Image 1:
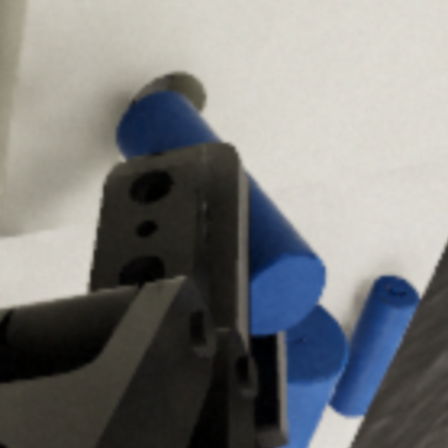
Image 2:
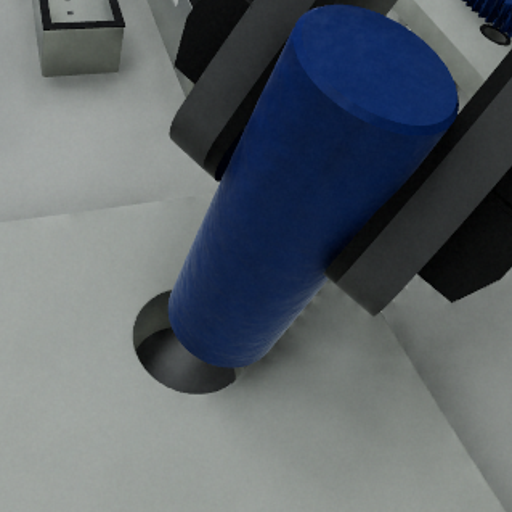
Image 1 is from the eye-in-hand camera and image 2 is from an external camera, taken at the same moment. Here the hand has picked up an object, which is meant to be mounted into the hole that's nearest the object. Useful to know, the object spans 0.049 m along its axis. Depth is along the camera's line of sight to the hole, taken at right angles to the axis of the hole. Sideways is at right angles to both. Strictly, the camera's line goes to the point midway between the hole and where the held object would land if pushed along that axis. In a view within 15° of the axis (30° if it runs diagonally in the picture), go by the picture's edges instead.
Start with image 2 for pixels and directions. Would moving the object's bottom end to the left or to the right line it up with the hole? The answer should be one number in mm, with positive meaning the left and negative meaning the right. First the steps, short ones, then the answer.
Leading end at (222, 316), hole at (192, 338)
Gap along the axis ≈ 3.8 mm
Pushed straight in, it lands at (218, 329)
Its miss has a component of 22.3 px to the right
Scale that way ≈ 6.99 px/mm
Offset = 22.3 / 6.99 = 3.2 mm
So: 3.2
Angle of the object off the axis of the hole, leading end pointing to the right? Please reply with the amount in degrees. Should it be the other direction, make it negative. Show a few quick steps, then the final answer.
Leading end at (222, 316)
30 mm back along its center line: (300, 191)
If it were straight, that would be at (271, 175)
The difference has a component of 32.2 px to the right
At about 9.63 px/mm, that's 32.2 / 9.63 = 3.3 mm
Its tail end leans asin(3.3 / 30) = 6° that way, so its leading end points to the left
So: -6
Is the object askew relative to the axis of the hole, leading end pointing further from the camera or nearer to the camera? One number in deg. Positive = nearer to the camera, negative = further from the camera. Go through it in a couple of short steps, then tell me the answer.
If it were straight, the object would be seen about 31° from end-on
It's seen about 30° from end-on
Its tail end leans 31 - 30 = 1° nearer to the camera, so its leading end points further from the camera
So: -1
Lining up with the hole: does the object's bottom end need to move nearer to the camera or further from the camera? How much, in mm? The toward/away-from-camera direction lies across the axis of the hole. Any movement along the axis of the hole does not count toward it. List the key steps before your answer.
Image 2: leading end at (222, 316), hole at (192, 338)
Image 1: leading end at (155, 127), hole at (166, 111)
Let g be the gap along the axis, d the offset away from image 2's camera, and s the offset to the right in image 2
s ≈ 3.2 mm
In image 2 it looks 4.2 mm out along the axis: 0.47 g + 0.88 d - 0.03 s = 4.2
In image 1 it looks 1.0 mm out along the axis: 0.72 g + 0.15 d - 0.67 s = 1.0
Solving: g = 3.8 mm, d = 2.9 mm
So: 2.9 mm nearer
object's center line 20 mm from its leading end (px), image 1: (201, 188)
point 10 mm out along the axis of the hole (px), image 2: (201, 304)
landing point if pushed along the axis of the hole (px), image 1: (146, 115)
